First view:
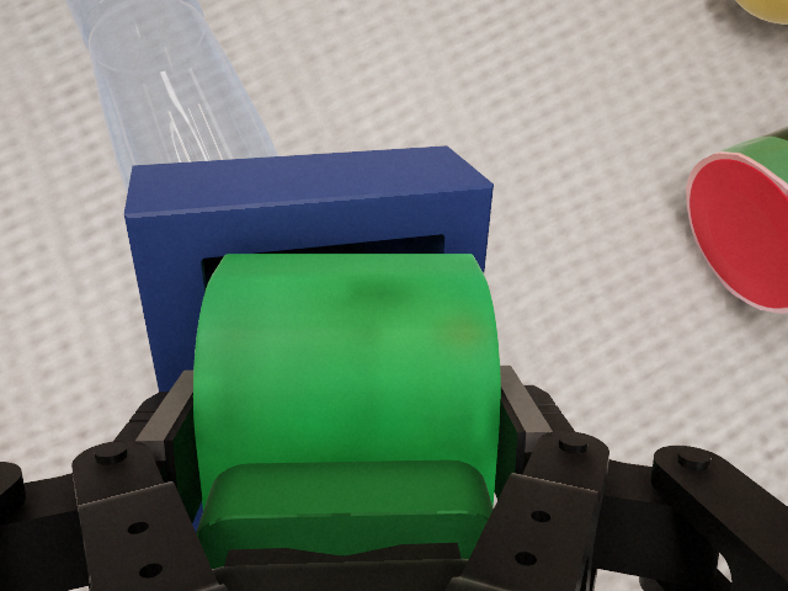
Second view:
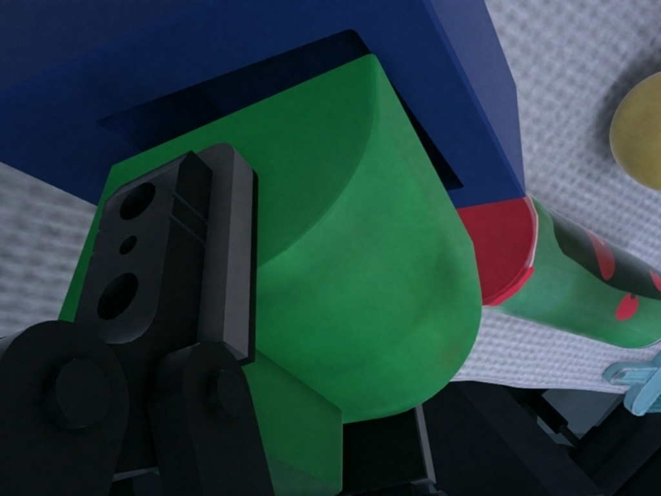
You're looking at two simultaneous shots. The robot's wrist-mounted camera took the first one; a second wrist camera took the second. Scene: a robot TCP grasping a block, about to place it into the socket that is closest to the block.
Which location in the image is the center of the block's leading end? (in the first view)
(351, 366)
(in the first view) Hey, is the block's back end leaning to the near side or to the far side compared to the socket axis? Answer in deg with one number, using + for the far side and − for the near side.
-12
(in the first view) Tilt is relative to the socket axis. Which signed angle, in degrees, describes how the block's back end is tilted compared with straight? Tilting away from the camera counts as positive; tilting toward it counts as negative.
-12°
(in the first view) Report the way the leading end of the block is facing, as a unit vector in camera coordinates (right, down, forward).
[-0.05, -0.36, 0.93]
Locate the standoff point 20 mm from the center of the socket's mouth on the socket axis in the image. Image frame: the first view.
(347, 391)
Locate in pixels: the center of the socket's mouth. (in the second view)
(294, 157)
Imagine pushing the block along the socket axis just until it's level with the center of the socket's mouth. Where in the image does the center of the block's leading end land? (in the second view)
(309, 160)
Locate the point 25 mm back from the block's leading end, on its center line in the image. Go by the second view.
(300, 302)
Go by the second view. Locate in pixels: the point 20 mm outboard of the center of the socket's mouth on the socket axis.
(288, 234)
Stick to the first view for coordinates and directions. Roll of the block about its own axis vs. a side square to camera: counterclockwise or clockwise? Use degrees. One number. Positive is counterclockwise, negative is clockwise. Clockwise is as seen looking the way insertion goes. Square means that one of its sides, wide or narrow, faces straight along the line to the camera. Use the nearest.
1
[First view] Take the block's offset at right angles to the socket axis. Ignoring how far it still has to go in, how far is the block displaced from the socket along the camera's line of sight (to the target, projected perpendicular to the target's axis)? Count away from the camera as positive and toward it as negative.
-1.7 mm
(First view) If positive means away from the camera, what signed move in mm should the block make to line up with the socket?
+1.7 mm
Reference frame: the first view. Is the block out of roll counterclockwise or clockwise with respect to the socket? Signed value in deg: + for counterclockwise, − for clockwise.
-1
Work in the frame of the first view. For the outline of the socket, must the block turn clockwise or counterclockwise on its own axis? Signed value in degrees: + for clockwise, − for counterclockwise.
-1
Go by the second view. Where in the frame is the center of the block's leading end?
(306, 209)
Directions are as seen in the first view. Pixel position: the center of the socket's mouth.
(331, 348)
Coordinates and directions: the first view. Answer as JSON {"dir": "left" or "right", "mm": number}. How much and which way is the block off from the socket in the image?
{"dir": "right", "mm": 3.2}
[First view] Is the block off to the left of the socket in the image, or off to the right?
It's off to the right.
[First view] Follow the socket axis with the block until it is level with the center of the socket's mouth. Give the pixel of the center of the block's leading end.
(340, 339)
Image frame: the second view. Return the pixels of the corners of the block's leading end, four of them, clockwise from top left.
(109, 167), (373, 51), (474, 245), (267, 300)
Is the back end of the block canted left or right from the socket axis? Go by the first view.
Left
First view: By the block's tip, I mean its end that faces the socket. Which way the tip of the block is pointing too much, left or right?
It points too much to the right.
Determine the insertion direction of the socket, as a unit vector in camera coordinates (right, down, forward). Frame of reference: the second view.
[0.04, -0.94, 0.35]
